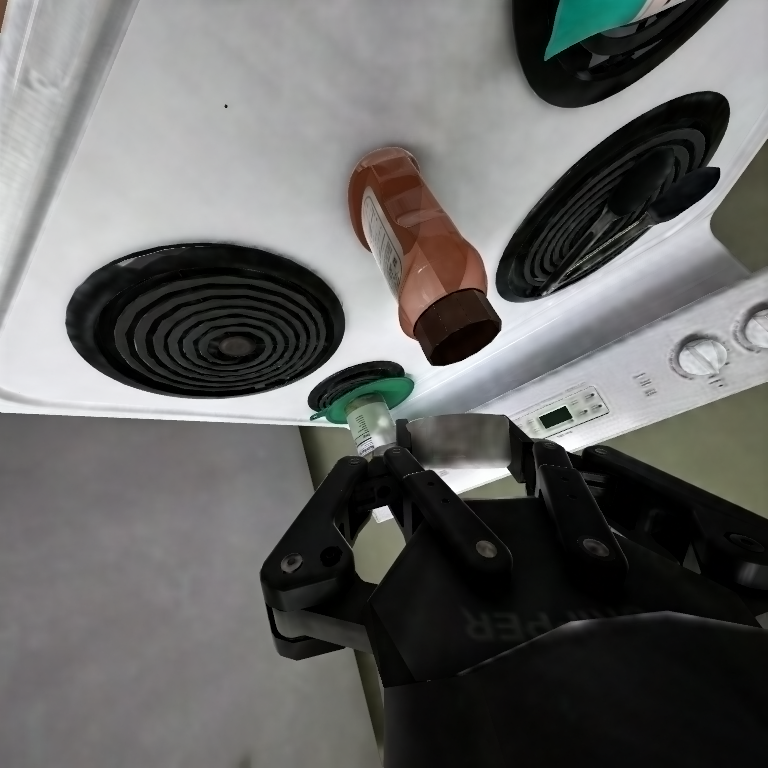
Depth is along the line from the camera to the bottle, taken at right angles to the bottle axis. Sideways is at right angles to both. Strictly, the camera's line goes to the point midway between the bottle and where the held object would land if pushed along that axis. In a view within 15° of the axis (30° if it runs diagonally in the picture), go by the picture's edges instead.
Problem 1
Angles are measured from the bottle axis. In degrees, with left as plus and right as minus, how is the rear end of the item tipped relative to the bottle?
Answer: +19°
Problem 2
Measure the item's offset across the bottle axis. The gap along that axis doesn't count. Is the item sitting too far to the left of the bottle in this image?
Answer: Yes
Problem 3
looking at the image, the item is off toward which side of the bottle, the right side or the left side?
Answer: the left side
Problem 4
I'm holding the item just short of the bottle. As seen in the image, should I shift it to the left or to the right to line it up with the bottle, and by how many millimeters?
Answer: To the right, 24.7 mm
